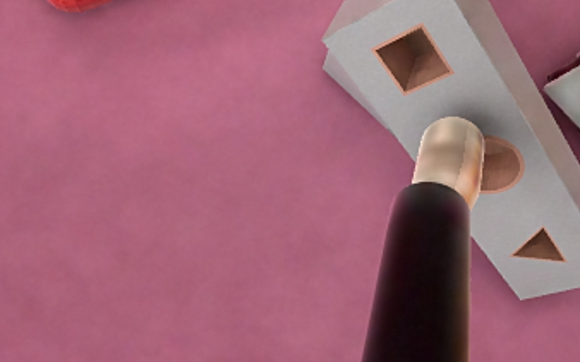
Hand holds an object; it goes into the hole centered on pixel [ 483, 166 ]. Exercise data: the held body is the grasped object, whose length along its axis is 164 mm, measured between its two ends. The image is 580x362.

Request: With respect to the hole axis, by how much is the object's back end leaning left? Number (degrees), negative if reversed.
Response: -4
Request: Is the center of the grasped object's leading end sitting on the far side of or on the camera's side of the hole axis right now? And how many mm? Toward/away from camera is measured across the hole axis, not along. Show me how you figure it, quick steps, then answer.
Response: Leading end at [452, 143], hole at [483, 166]
Gap along the axis ≈ 12.7 mm
Pushed straight in, it lands at [456, 123]
Its miss has a component of 38.1 px towards the camera
Scale that way ≈ 1.97 px/mm
Offset = 38.1 / 1.97 = 19.3 mm
Answer: camera's side, 19.3 mm
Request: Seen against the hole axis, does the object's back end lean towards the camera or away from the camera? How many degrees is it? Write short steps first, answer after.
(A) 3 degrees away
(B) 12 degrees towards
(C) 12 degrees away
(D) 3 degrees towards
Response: If it were straight, the object would be seen about 39° from end-on
It's seen about 27° from end-on
Its back end leans 39 - 27 = 12° towards the camera, so its leading end points away from the camera
Answer: B
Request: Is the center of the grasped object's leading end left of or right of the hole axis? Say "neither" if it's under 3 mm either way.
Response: left
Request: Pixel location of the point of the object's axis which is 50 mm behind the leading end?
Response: [446, 221]
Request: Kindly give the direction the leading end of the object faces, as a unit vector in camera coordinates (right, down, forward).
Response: [0.10, -0.54, 0.83]
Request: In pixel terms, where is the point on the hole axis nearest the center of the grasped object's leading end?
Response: [480, 187]
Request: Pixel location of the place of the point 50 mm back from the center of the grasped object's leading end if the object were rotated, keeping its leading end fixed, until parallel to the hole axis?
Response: [431, 244]
